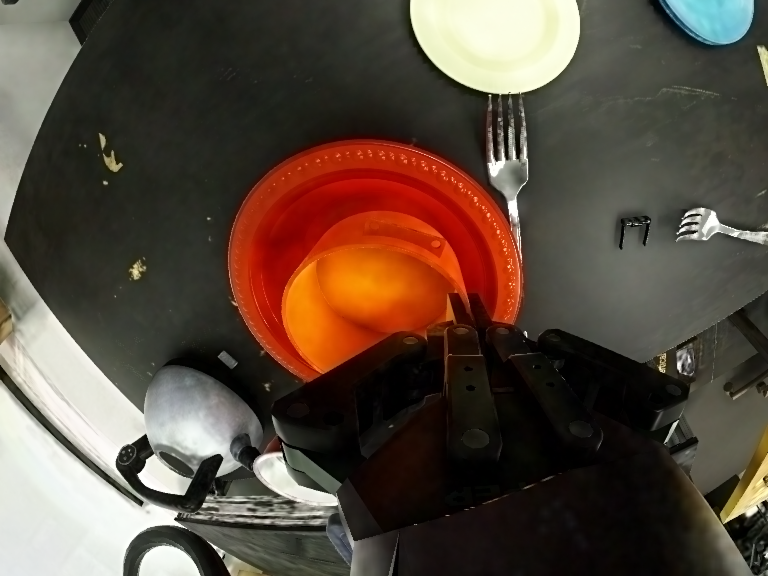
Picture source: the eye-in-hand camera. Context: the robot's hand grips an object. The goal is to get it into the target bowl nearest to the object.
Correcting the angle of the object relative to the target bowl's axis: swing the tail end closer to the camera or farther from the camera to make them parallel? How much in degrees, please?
closer, 4 deg

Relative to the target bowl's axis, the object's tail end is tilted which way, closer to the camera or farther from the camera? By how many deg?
farther, 4 deg

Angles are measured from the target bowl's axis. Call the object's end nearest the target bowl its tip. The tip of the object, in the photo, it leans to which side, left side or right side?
left

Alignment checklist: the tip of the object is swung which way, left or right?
left

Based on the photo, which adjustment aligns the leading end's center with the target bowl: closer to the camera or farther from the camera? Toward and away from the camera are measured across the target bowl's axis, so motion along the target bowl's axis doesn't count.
farther

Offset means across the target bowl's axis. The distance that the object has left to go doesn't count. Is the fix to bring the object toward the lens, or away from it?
Away from the lens, 16.4 mm.

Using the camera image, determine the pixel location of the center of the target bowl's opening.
(364, 292)

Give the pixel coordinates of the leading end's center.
(385, 277)

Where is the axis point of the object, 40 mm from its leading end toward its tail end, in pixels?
(375, 327)

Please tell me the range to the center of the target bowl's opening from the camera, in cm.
20.4 cm

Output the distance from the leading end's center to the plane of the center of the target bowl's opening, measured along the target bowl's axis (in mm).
5.4 mm

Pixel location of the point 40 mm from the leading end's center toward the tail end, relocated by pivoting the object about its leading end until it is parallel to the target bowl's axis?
(374, 321)

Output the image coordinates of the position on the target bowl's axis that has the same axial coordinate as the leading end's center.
(362, 297)

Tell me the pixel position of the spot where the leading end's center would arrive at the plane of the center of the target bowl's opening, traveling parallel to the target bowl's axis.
(386, 272)
